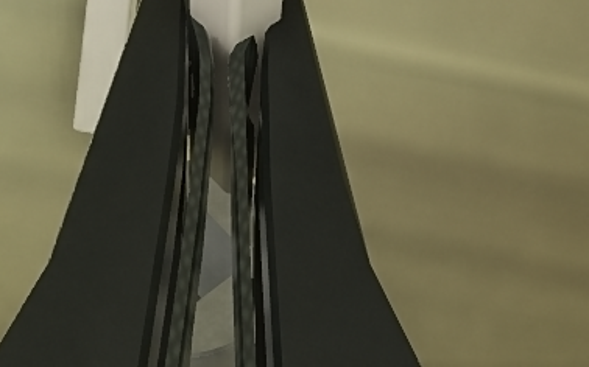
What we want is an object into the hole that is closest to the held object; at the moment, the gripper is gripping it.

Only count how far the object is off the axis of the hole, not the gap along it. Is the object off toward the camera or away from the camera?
toward the camera
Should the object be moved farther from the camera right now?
Yes
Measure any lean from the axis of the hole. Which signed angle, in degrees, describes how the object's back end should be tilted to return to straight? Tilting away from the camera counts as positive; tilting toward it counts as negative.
+3°
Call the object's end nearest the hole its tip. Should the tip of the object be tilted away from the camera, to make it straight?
No
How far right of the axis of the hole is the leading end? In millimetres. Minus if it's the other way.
4.9
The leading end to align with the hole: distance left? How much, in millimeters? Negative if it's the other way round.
4.9
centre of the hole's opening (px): (182, 252)
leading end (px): (230, 161)
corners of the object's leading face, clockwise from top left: (189, 156), (231, 125), (270, 166), (228, 198)
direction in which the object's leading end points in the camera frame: [-0.04, 0.66, 0.75]
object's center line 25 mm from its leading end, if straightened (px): (237, 5)
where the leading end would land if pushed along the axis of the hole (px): (223, 300)
